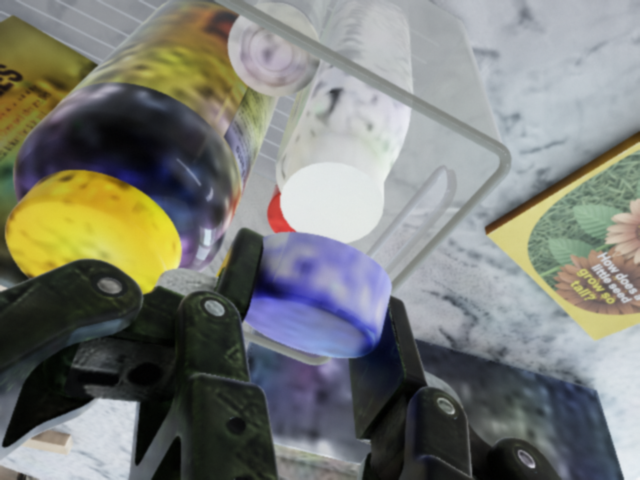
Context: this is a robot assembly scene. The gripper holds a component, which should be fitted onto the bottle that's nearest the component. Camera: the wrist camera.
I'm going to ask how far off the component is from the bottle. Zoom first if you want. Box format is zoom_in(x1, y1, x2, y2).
zoom_in(110, 0, 480, 370)
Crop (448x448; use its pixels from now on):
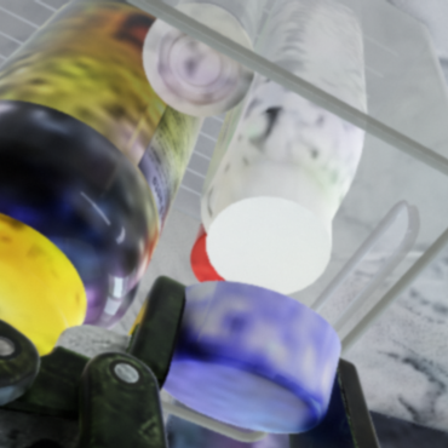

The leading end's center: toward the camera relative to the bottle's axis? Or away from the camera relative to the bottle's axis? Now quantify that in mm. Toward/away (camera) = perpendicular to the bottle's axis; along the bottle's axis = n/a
9.6 mm toward

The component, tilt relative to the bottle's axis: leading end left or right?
right

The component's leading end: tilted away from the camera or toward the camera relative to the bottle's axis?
toward

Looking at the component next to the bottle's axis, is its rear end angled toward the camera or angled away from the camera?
away

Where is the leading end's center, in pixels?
(256, 328)

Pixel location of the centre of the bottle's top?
(268, 249)

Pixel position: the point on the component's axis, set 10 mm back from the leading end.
(243, 367)

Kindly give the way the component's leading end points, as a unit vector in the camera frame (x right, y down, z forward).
[0.28, -0.83, 0.48]

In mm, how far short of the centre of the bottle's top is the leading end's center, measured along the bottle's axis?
41.2 mm

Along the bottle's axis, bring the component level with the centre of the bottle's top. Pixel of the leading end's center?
(273, 222)
